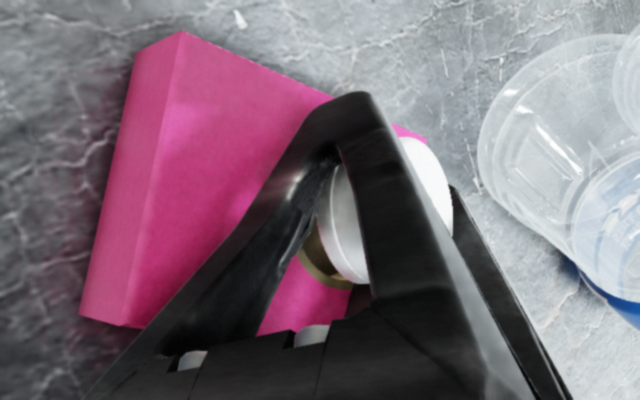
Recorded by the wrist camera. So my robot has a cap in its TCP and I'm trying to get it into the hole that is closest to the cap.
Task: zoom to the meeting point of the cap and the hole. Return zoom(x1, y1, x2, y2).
zoom(180, 90, 470, 380)
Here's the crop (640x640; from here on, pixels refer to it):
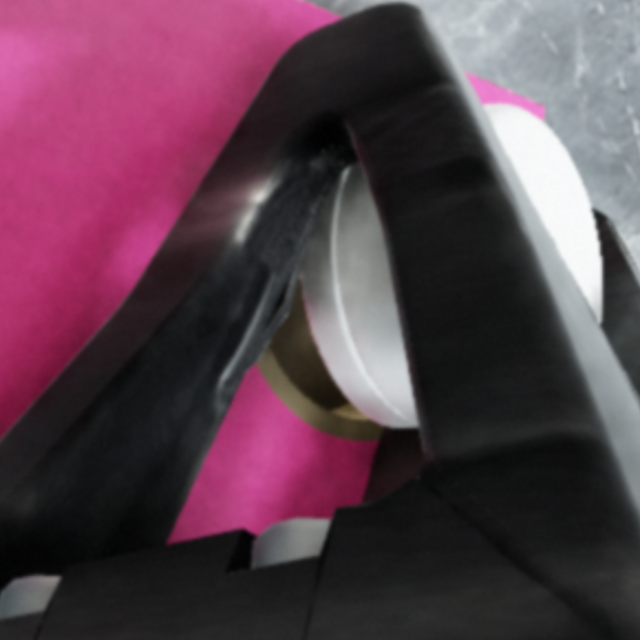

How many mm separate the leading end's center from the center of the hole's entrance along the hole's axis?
10 mm

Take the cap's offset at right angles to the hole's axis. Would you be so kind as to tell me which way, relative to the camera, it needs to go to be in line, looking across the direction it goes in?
Away from the camera

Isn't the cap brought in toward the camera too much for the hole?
Yes

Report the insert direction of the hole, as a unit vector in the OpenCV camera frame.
[-0.63, 0.04, 0.77]

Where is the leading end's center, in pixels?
(390, 276)

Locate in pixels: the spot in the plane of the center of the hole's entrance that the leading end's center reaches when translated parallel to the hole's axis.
(322, 278)

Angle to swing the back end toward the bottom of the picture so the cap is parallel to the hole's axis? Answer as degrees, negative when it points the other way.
5

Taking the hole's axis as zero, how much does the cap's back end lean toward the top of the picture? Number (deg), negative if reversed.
5

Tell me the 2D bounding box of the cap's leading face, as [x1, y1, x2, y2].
[297, 128, 468, 428]

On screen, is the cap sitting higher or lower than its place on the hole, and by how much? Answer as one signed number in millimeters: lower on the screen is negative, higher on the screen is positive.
-1 mm

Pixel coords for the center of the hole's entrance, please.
(370, 271)

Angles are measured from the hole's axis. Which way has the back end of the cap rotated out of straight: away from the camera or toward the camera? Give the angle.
Away from the camera, 14°

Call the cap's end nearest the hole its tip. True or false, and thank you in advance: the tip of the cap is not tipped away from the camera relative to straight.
True

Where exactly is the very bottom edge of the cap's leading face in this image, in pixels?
(406, 427)
